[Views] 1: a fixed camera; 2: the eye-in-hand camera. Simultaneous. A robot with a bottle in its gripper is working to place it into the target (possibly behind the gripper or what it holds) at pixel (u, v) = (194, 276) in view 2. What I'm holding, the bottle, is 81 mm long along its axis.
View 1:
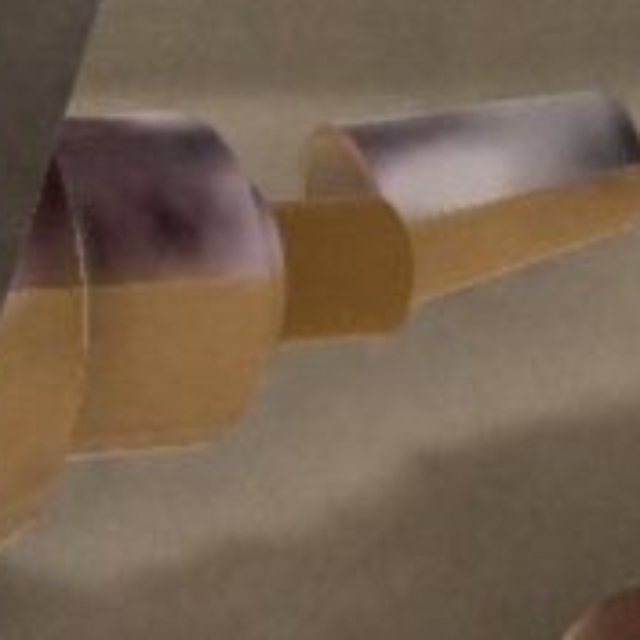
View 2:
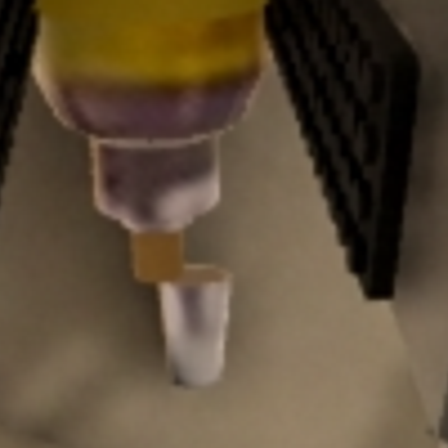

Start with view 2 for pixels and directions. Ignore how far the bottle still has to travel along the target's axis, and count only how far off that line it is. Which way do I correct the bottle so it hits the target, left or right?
right

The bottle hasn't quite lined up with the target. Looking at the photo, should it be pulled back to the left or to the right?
It should be pulled back to the right.

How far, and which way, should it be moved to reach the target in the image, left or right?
5.1 mm right

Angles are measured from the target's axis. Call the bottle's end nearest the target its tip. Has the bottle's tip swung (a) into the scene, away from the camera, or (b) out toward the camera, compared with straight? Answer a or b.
a
